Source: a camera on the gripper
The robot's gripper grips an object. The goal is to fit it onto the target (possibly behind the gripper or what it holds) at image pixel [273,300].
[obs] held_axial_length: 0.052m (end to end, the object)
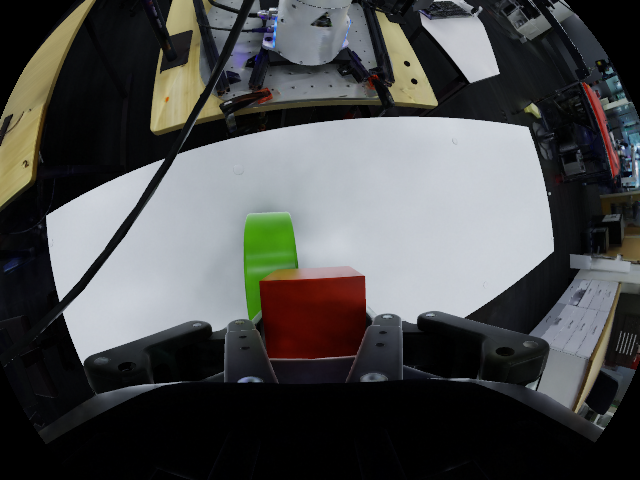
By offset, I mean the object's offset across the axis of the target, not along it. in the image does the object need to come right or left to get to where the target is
left
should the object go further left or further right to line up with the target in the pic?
further left
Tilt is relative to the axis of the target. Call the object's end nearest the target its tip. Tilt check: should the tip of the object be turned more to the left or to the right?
left
